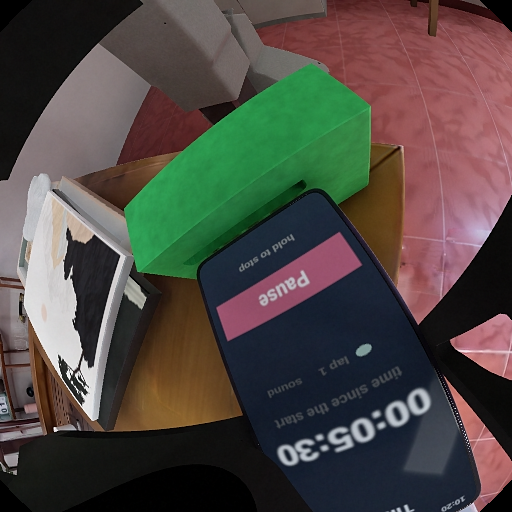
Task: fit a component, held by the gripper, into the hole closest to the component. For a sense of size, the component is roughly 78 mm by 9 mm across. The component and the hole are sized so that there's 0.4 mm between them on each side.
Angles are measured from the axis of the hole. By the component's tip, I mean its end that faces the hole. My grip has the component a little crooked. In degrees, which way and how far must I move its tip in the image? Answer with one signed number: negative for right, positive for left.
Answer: 2°
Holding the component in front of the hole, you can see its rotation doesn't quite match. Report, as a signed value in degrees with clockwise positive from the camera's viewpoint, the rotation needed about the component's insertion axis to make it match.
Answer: -2 degrees
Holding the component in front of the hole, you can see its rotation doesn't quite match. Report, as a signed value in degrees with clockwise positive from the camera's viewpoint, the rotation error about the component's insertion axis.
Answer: +2 degrees
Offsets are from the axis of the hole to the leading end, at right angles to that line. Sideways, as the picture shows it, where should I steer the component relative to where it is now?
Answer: Further left
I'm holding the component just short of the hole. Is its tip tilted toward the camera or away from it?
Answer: Away from the camera.
